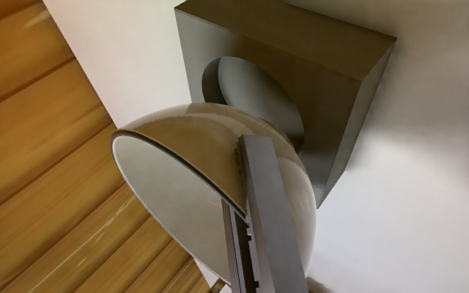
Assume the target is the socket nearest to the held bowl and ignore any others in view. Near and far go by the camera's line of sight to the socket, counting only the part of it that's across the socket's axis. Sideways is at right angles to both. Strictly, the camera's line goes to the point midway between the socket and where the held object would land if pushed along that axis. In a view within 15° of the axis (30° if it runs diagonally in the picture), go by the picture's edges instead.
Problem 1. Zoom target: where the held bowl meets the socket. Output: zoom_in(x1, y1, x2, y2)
zoom_in(130, 0, 410, 280)
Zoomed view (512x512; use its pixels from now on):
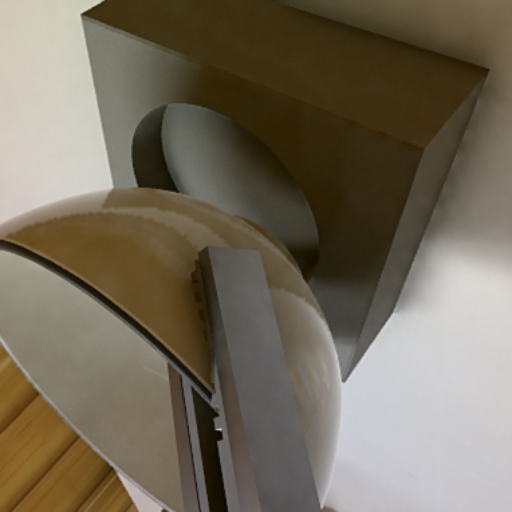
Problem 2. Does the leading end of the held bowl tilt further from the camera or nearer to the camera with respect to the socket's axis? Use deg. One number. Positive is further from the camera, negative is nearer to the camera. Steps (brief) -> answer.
Leading end at (250, 264)
50 mm back along its center line: (148, 375)
If it were straight, that would be at (147, 375)
The difference has a component of 0.3 px nearer to the camera
At about 1.17 px/mm, that's 0.3 / 1.17 = 0.3 mm
Its back end leans asin(0.3 / 50) = 0° that way
Final answer: 0
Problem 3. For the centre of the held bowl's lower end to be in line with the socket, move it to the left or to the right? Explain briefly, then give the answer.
Leading end at (250, 264), socket at (217, 209)
Gap along the axis ≈ 12.2 mm
Pushed straight in, it lands at (271, 242)
Its miss has a component of 61.3 px to the right
Scale that way ≈ 2.97 px/mm
Offset = 61.3 / 2.97 = 20.6 mm
Final answer: Left
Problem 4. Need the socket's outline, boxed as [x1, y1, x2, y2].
[132, 104, 318, 297]
